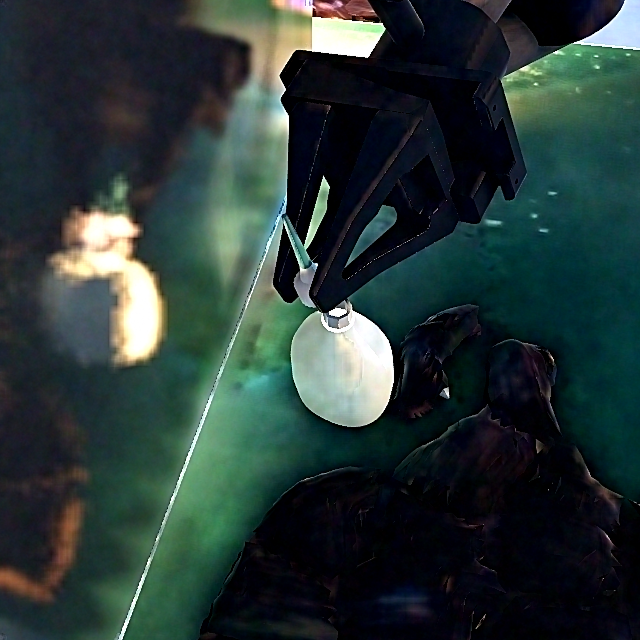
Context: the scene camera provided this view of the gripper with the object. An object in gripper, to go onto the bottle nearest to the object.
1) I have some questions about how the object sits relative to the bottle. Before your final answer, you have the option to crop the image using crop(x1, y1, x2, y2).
crop(270, 220, 390, 340)
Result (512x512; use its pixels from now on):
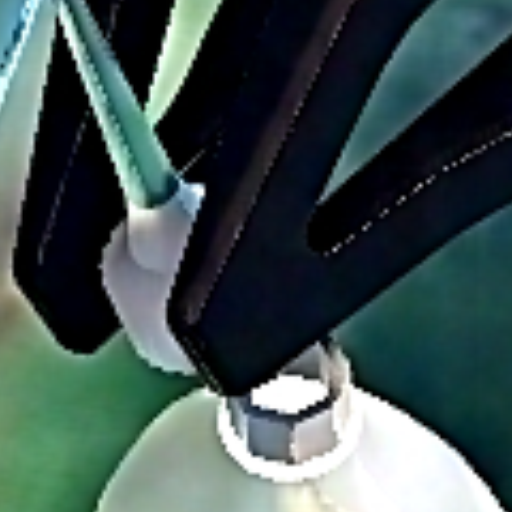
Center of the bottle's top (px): [286, 372]
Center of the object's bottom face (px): [208, 311]
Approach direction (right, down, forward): [0.06, 0.54, 0.84]
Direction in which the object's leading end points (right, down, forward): [0.28, 0.61, 0.74]
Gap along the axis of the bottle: 4.4 mm
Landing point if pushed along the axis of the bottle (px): [211, 336]
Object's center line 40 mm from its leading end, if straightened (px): [179, 58]
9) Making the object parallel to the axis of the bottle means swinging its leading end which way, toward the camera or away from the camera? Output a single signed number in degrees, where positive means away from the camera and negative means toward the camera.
7
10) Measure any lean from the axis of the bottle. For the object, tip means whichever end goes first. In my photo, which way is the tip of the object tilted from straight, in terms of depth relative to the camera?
Toward the camera
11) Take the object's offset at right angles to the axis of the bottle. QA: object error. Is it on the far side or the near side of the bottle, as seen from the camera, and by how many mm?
Far side, 5.1 mm
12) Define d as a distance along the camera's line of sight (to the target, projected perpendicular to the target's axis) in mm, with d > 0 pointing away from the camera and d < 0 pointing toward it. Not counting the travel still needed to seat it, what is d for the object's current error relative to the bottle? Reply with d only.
5.1
